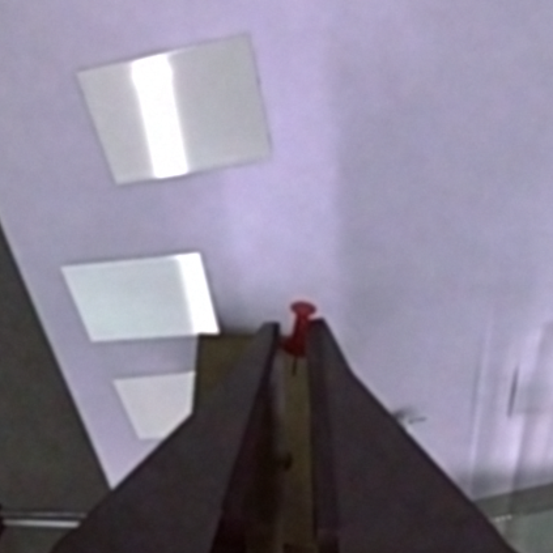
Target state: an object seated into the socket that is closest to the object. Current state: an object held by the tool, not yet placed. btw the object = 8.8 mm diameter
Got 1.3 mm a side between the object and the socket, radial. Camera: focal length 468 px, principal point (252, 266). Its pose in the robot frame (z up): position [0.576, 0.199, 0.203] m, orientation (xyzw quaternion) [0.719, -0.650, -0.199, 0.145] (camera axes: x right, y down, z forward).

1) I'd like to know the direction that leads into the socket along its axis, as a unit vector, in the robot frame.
[-1.00, 0.00, 0.00]

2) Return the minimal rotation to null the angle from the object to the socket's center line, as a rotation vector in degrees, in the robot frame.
[0, -5, 0]

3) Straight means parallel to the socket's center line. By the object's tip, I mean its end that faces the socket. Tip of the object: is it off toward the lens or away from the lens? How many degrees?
Toward the lens, 5°

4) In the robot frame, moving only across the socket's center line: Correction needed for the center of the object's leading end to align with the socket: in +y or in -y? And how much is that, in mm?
+y, 2 mm

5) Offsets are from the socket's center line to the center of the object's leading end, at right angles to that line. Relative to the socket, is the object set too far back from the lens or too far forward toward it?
Too far forward toward the lens, 2 mm.

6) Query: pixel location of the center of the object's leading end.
(293, 377)

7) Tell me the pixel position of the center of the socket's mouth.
(275, 458)

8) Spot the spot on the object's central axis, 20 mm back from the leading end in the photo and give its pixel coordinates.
(302, 314)

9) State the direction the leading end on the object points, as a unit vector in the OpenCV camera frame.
[-0.08, 0.91, 0.40]

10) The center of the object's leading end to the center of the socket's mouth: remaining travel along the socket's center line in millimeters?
35 mm

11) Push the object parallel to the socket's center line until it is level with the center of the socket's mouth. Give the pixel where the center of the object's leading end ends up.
(280, 463)
